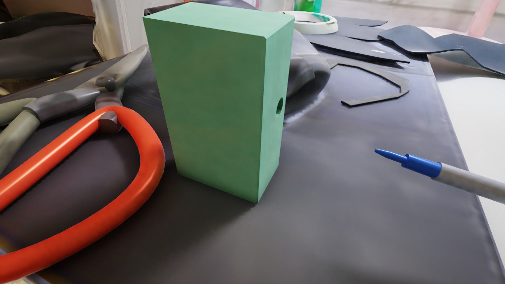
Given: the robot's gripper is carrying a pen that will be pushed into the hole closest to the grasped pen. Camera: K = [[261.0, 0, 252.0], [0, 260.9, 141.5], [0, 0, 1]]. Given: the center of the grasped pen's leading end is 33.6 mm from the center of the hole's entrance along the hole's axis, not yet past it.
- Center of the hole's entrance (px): [279, 107]
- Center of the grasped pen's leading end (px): [375, 150]
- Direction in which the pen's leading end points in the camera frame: [-0.93, -0.33, 0.17]
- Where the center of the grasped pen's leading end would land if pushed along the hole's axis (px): [274, 123]
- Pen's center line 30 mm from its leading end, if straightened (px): [490, 181]

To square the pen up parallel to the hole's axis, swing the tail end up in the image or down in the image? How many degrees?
Up, 4.1 degrees

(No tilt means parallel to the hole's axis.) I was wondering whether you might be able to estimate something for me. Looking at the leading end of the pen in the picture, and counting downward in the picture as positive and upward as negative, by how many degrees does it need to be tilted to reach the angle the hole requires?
+4.1°

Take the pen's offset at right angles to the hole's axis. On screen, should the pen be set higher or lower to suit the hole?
higher

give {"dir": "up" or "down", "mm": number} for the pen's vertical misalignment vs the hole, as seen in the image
{"dir": "down", "mm": 5.9}

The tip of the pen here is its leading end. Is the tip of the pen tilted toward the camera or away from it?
toward
